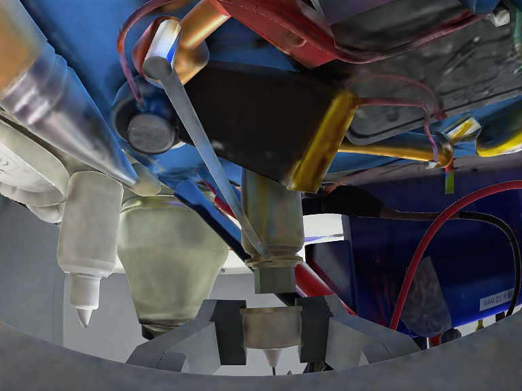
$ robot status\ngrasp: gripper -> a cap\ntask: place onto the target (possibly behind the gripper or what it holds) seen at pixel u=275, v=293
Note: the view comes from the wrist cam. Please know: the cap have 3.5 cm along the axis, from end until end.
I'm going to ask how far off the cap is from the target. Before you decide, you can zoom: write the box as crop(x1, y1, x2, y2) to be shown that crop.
crop(200, 251, 340, 391)
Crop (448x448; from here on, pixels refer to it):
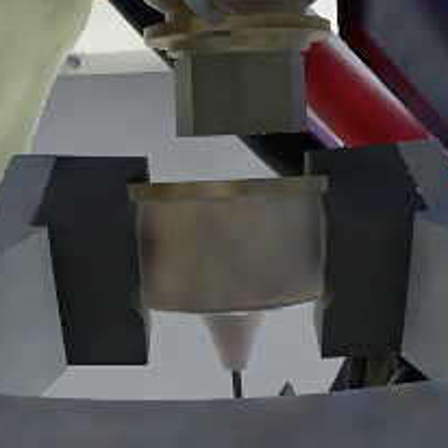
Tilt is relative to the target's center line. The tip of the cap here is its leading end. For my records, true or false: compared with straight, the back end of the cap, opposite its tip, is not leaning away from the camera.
True
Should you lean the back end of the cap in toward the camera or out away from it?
away
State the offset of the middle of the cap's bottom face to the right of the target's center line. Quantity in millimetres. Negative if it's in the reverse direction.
-2
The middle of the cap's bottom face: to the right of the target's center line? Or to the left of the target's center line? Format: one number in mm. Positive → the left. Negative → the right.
2
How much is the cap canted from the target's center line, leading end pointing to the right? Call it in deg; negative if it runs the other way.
-0.3
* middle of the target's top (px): [242, 134]
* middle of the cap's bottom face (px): [227, 182]
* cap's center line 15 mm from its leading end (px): [233, 328]
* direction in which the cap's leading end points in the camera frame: [-0.04, -0.90, 0.44]
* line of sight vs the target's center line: 89.9°
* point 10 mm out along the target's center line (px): [246, 227]
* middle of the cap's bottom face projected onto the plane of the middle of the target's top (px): [225, 135]
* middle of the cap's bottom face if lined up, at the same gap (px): [244, 179]
